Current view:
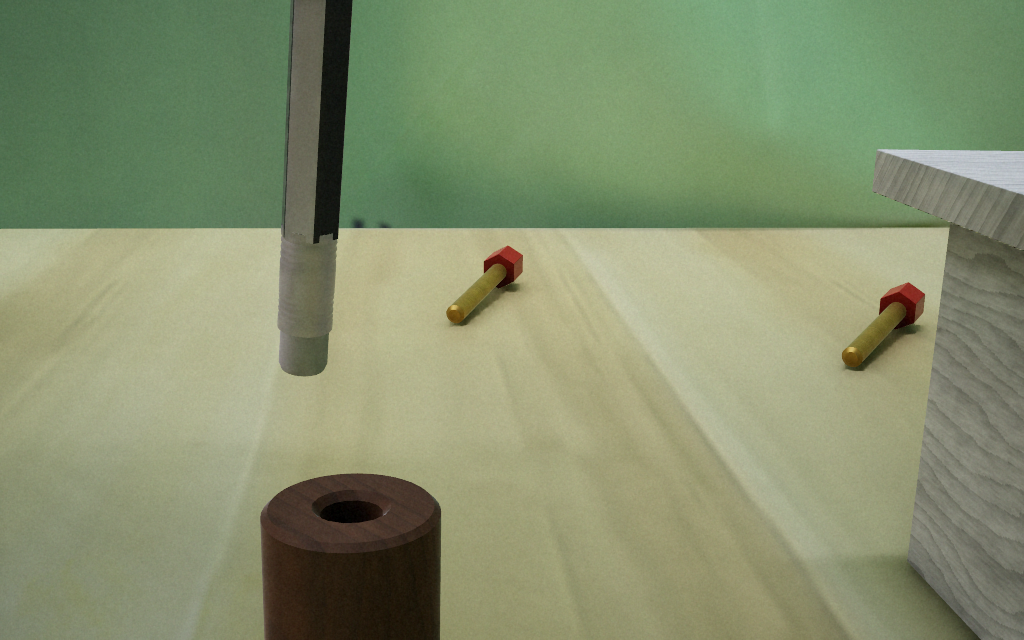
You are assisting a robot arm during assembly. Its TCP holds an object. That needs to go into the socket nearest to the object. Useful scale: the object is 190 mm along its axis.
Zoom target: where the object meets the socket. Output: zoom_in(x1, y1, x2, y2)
zoom_in(40, 130, 550, 640)
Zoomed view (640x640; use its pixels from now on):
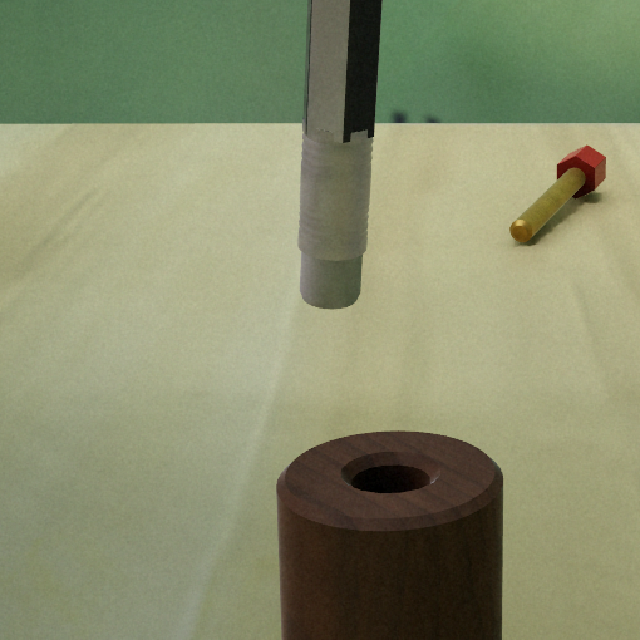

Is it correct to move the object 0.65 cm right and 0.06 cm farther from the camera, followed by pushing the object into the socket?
No. Tilt the object's upper end 4° left and 9° farther from the camera, pivoting on its bottom. Then make that move, and push it straight in.

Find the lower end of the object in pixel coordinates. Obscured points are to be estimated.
x=329, y=299

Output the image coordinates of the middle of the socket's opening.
x=390, y=471

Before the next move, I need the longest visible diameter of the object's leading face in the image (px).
61 px

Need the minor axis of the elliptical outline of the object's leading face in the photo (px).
27 px

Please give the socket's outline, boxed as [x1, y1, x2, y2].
[346, 453, 435, 491]

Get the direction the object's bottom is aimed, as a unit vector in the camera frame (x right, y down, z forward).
[-0.12, 0.91, 0.40]

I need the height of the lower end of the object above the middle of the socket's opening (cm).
2.12 cm

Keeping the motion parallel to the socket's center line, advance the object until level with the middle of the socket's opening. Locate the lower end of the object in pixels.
x=333, y=476

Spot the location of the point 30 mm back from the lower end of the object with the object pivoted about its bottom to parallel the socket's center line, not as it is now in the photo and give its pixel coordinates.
x=323, y=27

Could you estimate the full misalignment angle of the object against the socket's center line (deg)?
10°
